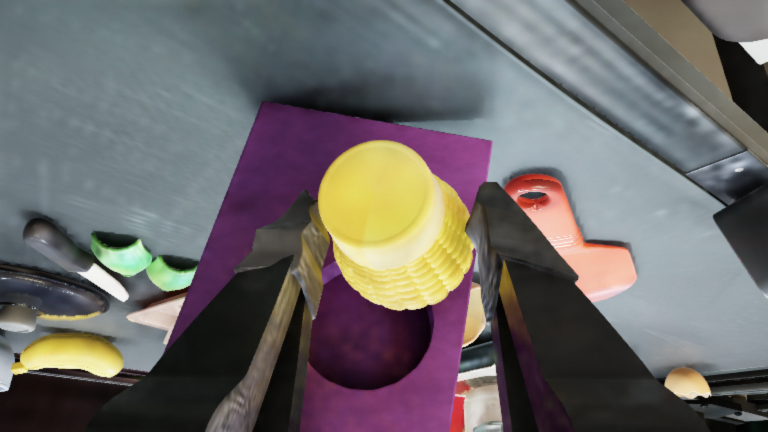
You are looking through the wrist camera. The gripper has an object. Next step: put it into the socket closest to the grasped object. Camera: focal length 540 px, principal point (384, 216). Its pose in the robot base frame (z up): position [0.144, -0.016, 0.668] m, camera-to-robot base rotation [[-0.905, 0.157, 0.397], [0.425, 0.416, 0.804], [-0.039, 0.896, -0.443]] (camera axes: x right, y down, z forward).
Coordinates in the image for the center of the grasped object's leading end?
(407, 244)
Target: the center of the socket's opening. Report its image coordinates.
(365, 318)
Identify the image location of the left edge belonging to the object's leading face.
(343, 248)
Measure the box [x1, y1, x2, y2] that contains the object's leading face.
[344, 184, 473, 310]
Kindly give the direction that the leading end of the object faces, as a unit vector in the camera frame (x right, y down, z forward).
[0.23, 0.34, 0.91]
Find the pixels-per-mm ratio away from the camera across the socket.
3.3
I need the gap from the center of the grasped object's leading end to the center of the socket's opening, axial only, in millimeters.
16.9 mm
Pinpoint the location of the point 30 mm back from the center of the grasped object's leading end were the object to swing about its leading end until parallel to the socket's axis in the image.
(412, 194)
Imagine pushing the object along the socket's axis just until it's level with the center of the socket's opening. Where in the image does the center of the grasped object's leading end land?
(405, 266)
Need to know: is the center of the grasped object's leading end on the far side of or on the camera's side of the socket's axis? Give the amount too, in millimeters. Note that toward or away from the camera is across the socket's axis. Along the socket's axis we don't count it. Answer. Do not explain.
far side, 16.8 mm
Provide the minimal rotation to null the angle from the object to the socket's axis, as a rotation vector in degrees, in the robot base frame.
[5, -3, -13]
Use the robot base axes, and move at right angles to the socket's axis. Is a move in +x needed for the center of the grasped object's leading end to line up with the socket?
yes
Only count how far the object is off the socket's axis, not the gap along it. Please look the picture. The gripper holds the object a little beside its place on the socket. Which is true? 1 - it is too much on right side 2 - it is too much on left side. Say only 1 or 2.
1
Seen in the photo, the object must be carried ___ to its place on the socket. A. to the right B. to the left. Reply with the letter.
B
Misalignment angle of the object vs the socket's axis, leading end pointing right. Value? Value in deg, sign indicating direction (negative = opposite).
+13
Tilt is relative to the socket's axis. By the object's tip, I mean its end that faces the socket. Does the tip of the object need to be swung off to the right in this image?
No.
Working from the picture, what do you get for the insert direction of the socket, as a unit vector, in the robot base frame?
[0.42, 0.91, 0.00]
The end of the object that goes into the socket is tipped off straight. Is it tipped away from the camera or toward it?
away
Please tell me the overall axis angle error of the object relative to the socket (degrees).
14 deg
